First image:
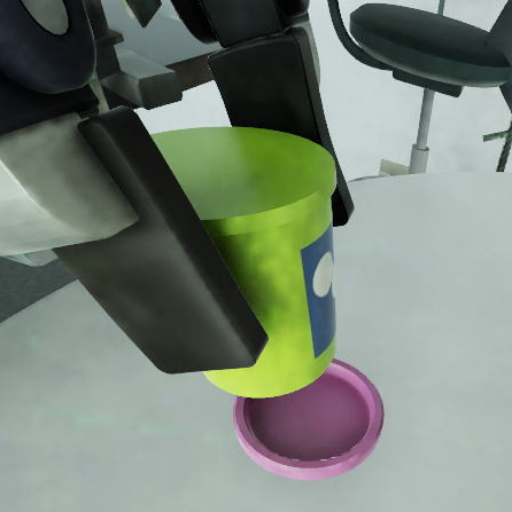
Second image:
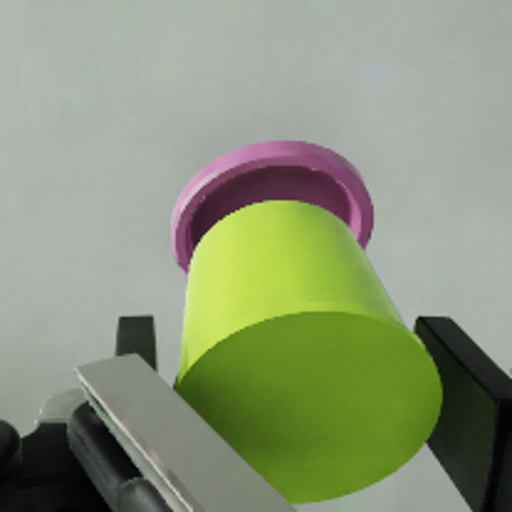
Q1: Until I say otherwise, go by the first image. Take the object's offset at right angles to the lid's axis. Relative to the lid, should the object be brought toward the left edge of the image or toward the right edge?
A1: It should be brought toward the right edge.
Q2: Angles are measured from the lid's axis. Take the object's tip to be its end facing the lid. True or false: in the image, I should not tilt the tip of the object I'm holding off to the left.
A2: False
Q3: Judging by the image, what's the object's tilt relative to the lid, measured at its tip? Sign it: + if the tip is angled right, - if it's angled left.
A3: 6.0°
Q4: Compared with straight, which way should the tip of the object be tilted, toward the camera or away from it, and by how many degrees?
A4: Away from the camera, 3.7°
